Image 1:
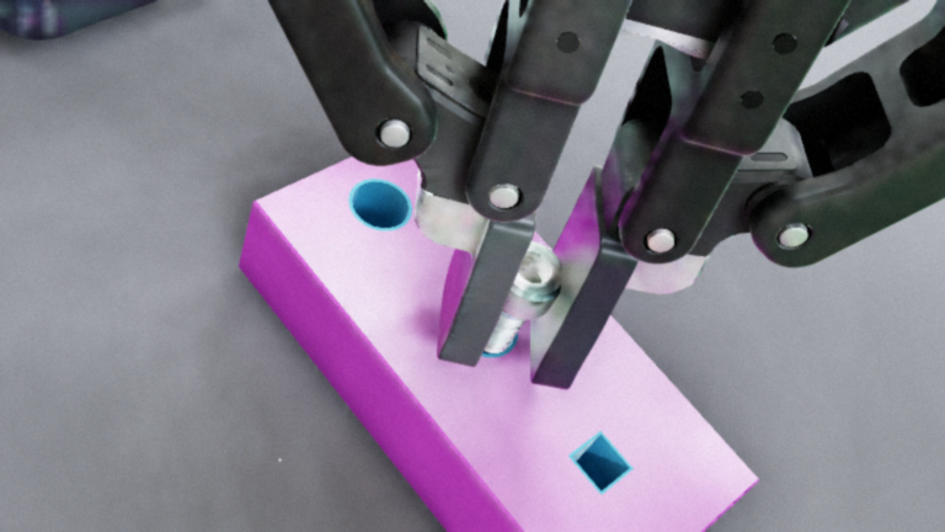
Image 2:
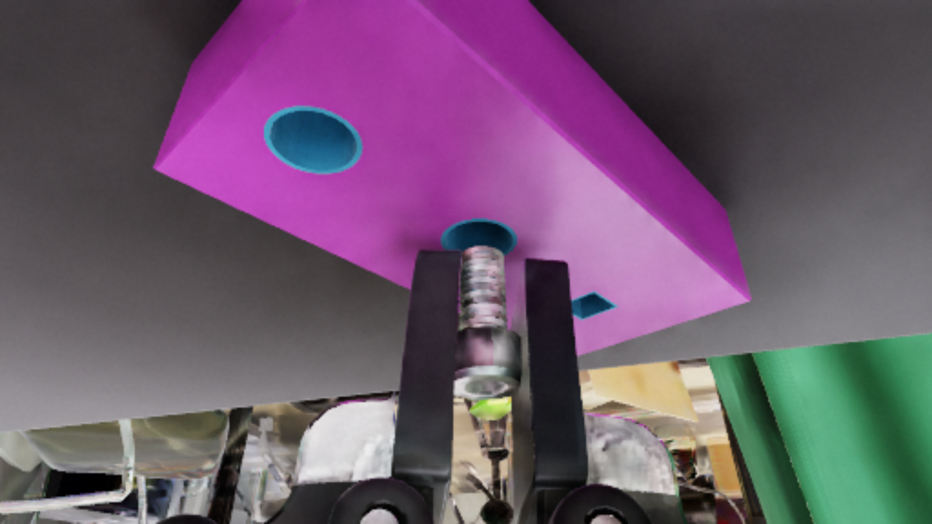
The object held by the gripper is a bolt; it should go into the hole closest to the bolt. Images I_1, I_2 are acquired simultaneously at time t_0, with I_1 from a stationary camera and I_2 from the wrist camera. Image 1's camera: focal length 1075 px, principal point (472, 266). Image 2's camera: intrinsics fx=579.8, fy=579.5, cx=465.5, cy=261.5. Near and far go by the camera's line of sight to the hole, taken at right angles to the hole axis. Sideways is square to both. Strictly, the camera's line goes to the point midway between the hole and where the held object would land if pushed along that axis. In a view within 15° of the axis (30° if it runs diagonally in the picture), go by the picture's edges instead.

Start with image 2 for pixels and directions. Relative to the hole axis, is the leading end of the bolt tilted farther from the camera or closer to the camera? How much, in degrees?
0°

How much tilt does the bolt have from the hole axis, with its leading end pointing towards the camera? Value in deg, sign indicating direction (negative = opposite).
0

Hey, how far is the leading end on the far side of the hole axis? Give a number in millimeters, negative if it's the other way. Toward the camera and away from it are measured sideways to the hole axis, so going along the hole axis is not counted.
2.7

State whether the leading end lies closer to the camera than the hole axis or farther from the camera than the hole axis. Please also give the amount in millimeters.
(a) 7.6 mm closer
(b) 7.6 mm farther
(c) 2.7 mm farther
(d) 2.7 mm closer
c
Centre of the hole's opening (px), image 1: (485, 327)
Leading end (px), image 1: (490, 335)
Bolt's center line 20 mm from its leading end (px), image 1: (526, 278)
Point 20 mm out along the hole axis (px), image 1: (519, 271)
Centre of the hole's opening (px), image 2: (479, 241)
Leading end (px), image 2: (481, 258)
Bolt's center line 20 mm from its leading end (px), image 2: (484, 366)
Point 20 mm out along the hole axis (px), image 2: (480, 348)
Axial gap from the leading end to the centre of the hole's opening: 1.9 mm
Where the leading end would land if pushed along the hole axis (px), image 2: (481, 249)
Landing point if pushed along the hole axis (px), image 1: (487, 339)
